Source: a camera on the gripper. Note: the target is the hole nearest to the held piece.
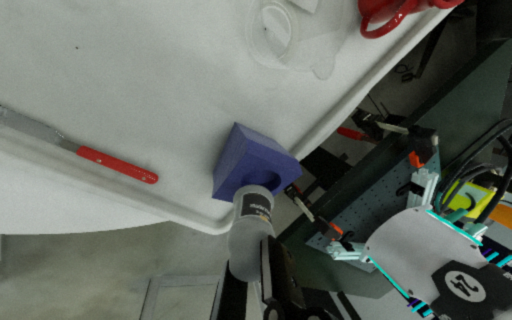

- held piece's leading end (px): [253, 201]
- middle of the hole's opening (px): [260, 182]
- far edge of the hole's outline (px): [261, 193]
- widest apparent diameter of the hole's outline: 41 px
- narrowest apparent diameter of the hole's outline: 24 px
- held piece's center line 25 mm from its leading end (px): [252, 218]
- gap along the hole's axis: 24.3 mm
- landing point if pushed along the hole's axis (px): [252, 182]
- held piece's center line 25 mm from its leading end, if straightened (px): [254, 224]
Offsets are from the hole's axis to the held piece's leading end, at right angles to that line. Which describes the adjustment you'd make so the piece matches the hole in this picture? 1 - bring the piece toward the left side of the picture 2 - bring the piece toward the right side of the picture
2
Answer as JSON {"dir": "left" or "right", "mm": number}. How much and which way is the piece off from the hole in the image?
{"dir": "left", "mm": 9.7}
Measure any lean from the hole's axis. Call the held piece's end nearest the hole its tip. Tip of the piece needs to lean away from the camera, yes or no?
No
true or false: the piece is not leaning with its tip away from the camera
false
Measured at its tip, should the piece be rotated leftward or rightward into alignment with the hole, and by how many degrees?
Leftward, 3.2°
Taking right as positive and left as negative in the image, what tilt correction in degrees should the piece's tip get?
-3.2°
